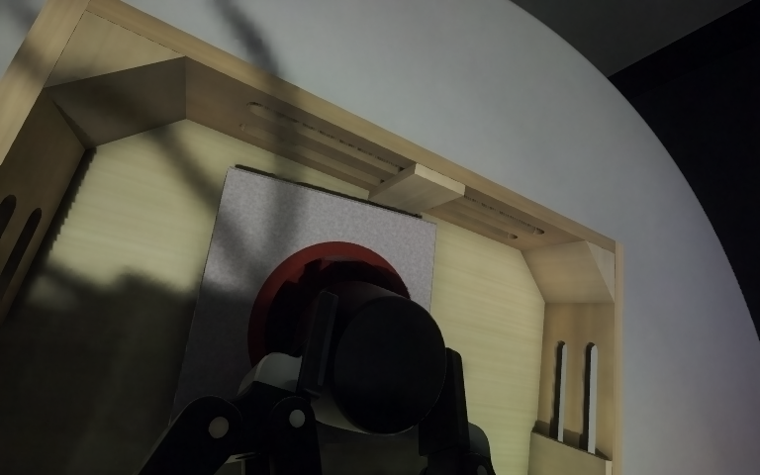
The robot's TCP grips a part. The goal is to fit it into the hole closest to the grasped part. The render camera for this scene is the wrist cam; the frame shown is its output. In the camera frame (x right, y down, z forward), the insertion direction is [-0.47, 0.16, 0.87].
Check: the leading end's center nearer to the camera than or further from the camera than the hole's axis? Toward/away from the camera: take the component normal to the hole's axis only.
further
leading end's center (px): (353, 350)
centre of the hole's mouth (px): (340, 328)
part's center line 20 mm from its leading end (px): (372, 356)
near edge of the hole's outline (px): (268, 310)
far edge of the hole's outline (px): (402, 344)
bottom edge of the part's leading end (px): (334, 425)
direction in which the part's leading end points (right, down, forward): [-0.45, 0.15, 0.88]
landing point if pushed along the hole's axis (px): (351, 350)
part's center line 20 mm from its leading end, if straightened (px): (373, 356)
